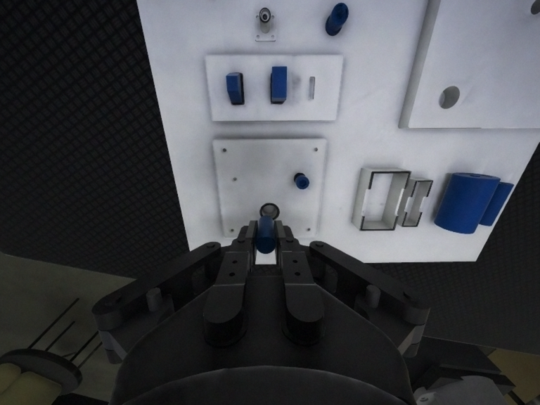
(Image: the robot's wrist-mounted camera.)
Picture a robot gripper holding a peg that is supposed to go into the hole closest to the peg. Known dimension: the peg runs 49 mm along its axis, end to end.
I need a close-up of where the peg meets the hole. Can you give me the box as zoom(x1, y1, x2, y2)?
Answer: zoom(220, 190, 320, 290)
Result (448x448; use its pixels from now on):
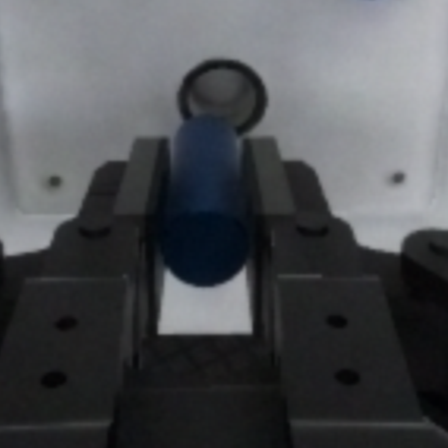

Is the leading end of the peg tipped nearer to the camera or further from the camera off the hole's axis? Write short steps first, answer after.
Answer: If it were straight, the peg would be seen about 28° from end-on
It's seen about 22° from end-on
Its back end leans 28 - 22 = 6° nearer to the camera, so its leading end points further from the camera
Answer: Further

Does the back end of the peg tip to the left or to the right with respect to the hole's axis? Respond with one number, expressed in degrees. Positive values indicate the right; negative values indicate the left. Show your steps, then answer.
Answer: Leading end at (205, 145)
30 mm back along its center line: (205, 201)
If it were straight, that would be at (204, 215)
The difference has a component of 1.1 px to the right
At about 5.02 px/mm, that's 1.1 / 5.02 = 0.2 mm
Its back end leans asin(0.2 / 30) = 0° that way
Answer: 0

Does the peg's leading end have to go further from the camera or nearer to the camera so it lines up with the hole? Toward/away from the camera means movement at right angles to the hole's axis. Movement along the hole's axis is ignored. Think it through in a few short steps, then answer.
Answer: Leading end at (205, 145), hole at (222, 100)
Gap along the axis ≈ 13.8 mm
Pushed straight in, it lands at (206, 119)
Its miss has a component of 19.3 px further from the camera
Scale that way ≈ 3.6 px/mm
Offset = 19.3 / 3.6 = 5.4 mm
Answer: Nearer
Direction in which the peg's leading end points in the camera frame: [-0.02, -0.26, 0.97]
